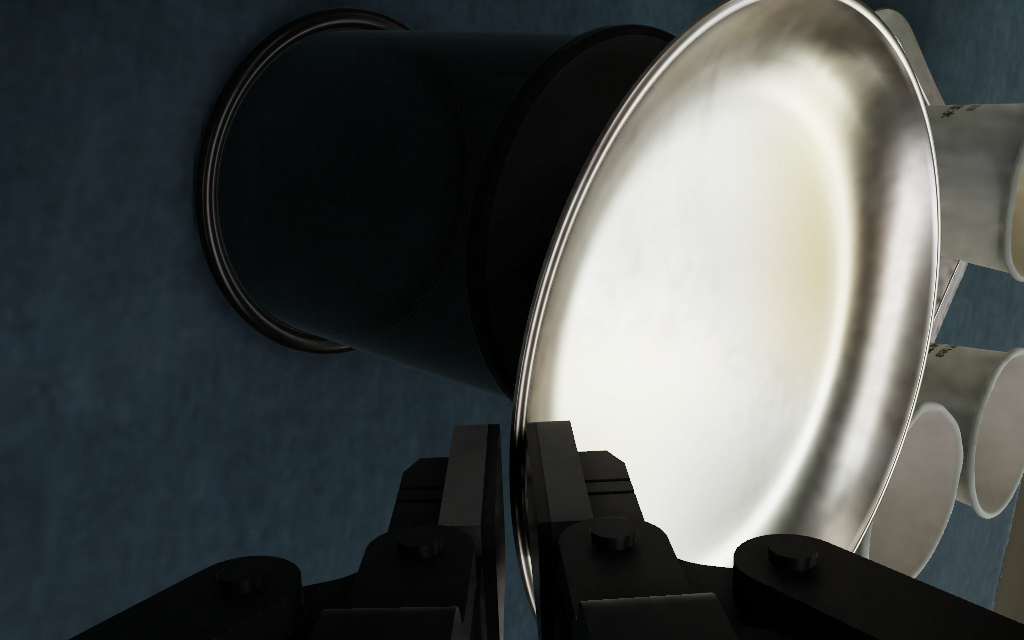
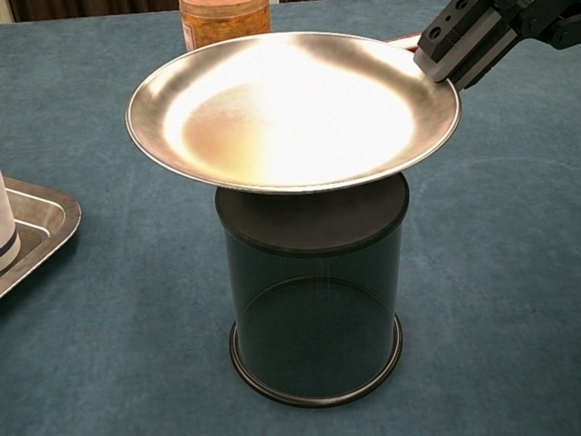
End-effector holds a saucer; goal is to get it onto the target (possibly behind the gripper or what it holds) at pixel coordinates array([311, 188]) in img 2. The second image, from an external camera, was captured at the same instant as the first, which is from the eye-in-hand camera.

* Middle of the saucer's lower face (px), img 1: (716, 348)
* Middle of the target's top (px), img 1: (626, 235)
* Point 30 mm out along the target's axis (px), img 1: (751, 260)
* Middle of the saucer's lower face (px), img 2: (293, 123)
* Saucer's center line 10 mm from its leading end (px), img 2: (292, 102)
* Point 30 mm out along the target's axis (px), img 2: (309, 128)
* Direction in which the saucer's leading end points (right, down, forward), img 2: [0.04, 0.79, 0.61]
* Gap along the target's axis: 22.5 mm
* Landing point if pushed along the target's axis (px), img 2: (295, 166)
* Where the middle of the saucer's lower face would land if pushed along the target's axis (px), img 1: (628, 324)

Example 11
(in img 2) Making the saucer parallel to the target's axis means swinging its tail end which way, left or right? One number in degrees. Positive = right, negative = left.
-1

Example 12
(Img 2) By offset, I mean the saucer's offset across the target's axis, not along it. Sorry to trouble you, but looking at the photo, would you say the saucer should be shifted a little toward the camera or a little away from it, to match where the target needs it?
toward

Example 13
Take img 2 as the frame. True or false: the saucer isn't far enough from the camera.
False

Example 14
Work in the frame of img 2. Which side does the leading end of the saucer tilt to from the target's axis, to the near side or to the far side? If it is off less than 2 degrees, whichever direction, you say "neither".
neither

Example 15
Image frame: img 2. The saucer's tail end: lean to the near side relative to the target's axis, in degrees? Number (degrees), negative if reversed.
0
